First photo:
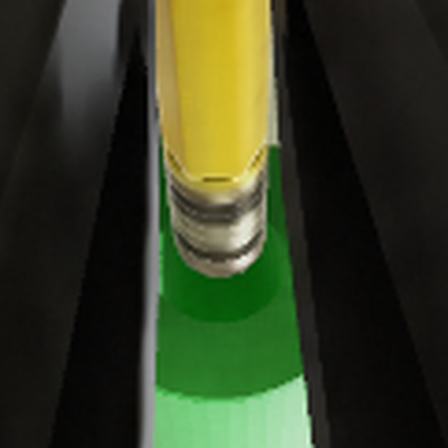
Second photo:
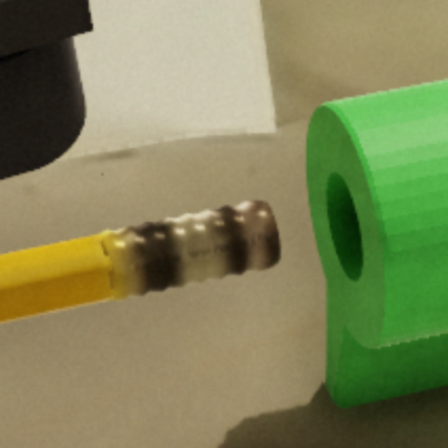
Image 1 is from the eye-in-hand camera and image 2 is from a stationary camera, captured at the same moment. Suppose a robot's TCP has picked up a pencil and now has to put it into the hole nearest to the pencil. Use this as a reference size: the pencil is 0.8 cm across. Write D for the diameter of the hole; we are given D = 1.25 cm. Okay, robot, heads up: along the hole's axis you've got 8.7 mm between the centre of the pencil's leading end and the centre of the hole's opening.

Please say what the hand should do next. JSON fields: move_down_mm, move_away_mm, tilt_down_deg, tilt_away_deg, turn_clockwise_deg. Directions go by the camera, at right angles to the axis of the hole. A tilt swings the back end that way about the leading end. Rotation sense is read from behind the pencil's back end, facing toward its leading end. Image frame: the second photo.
{"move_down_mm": 1.0, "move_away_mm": 1.1, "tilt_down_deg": -1, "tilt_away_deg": 0, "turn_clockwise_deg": 0}
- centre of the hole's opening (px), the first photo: (219, 261)
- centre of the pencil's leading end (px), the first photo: (219, 239)
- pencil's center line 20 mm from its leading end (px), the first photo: (214, 131)
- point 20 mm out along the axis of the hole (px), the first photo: (215, 167)
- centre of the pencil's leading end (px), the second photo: (270, 232)
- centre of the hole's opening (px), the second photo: (344, 226)
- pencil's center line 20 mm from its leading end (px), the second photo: (94, 269)
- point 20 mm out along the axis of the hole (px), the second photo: (171, 261)
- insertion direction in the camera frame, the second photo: [0.93, -0.19, 0.31]
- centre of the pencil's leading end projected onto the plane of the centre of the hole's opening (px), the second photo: (345, 217)
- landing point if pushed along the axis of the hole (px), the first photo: (221, 276)
